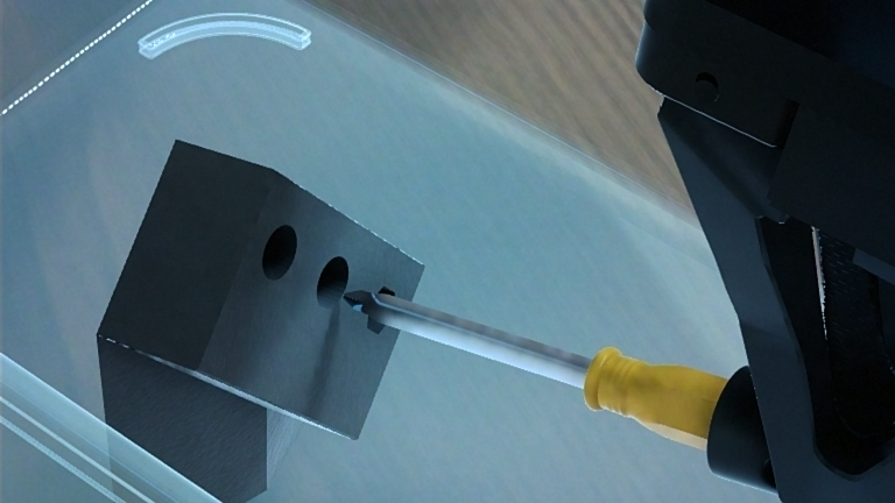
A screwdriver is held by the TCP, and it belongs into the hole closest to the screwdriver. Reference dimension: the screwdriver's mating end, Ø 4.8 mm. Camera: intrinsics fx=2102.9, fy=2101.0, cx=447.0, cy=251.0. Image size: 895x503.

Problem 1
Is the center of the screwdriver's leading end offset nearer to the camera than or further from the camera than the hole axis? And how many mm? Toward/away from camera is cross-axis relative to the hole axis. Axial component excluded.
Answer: Further, 3.0 mm

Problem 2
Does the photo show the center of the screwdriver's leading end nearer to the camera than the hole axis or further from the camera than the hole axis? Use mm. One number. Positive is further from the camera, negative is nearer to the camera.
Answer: 3.0

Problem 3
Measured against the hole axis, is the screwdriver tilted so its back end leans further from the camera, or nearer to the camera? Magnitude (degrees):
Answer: Nearer, 1°

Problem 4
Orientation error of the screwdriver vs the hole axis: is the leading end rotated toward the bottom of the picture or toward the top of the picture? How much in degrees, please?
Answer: Down, 1°

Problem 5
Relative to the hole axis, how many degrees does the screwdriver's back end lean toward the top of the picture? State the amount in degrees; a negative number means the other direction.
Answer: 1
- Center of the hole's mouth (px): (332, 282)
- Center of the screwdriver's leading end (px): (344, 296)
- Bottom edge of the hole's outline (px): (324, 309)
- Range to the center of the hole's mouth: 35.0 cm
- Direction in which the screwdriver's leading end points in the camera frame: [-0.84, -0.25, 0.48]
